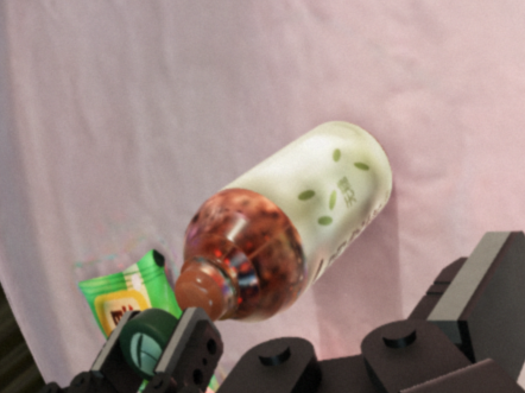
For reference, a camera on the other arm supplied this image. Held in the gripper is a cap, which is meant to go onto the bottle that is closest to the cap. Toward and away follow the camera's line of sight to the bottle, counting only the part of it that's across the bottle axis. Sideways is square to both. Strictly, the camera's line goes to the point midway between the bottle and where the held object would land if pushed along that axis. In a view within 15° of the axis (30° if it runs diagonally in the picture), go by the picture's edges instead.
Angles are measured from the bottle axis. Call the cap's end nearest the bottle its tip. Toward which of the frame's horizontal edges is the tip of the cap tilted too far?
Toward the bottom edge
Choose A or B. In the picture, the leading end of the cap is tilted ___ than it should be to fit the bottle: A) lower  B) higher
A
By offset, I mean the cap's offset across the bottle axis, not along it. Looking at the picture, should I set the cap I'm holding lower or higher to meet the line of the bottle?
higher
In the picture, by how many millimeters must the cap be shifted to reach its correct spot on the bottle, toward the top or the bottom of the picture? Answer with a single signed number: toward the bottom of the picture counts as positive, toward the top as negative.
-3.9 mm
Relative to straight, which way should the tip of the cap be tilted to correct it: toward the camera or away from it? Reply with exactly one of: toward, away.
toward
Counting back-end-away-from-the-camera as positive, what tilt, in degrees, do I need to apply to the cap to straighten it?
4 degrees
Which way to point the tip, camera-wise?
Toward the camera.
